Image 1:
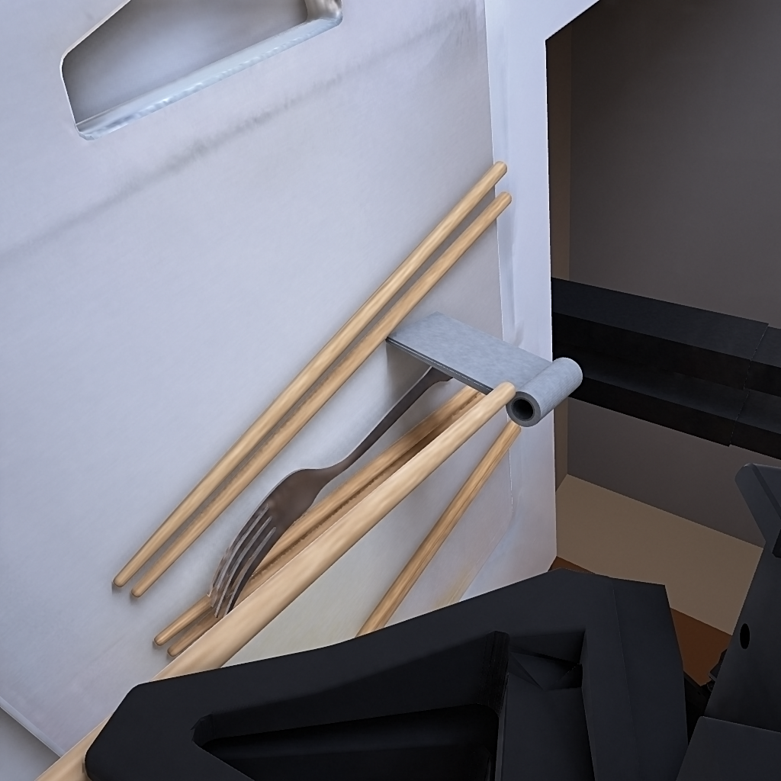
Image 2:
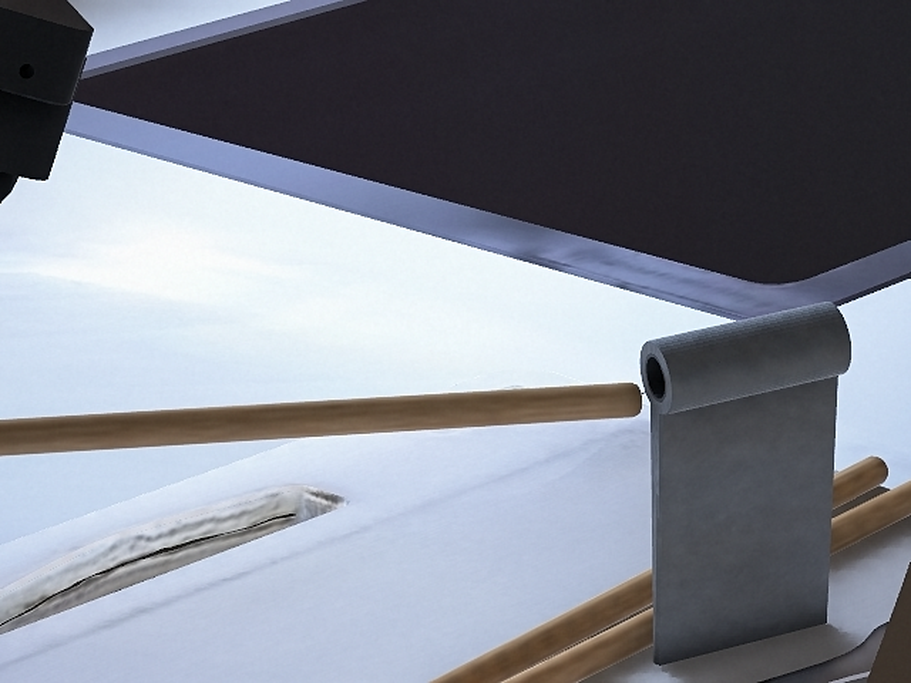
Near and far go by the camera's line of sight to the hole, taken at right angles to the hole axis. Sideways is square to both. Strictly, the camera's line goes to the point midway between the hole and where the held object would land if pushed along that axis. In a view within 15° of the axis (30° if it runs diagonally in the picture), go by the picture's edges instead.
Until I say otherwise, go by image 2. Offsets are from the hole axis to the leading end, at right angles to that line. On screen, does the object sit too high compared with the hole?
No

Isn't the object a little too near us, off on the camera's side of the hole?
No

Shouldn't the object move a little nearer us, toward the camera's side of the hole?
Yes

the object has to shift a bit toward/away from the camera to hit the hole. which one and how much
toward, 8.7 mm

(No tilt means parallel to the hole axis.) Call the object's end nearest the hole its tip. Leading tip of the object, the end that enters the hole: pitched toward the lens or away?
Toward the lens

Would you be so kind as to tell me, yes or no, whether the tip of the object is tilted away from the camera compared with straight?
No

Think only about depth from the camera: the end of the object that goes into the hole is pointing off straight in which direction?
Toward the camera

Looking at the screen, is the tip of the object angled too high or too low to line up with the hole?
Too low

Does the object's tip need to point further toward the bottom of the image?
No

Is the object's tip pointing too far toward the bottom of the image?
Yes
